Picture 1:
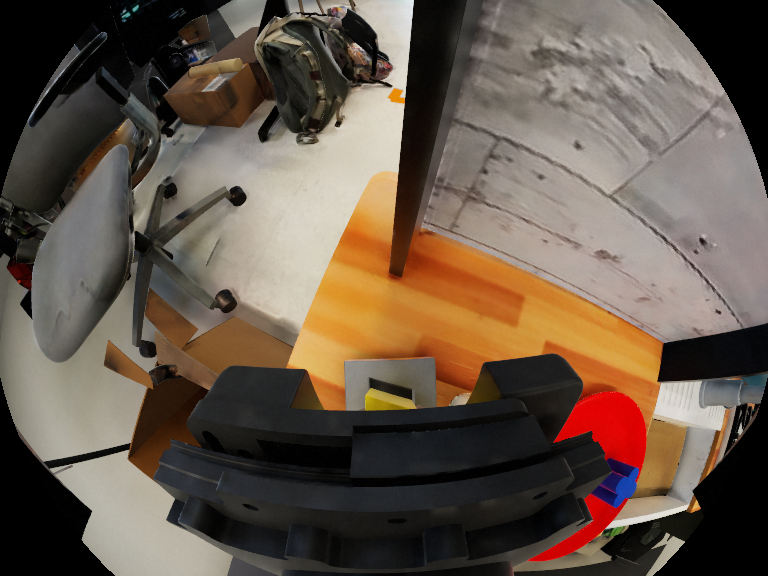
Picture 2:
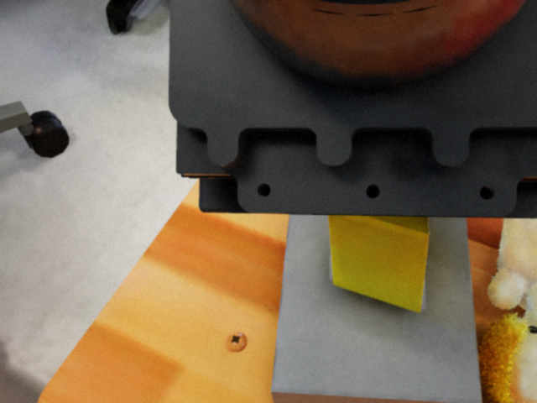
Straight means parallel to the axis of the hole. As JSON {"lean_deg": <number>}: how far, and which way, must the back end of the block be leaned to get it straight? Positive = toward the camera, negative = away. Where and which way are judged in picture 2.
{"lean_deg": 3}
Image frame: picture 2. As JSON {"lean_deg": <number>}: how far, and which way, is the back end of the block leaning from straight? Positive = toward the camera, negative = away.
{"lean_deg": -3}
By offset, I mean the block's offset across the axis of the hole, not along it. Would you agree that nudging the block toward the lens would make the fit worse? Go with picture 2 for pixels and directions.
Yes
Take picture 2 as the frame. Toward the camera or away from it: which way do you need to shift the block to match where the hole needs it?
Away
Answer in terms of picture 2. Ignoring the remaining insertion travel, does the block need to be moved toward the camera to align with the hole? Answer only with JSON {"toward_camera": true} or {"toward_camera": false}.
{"toward_camera": false}
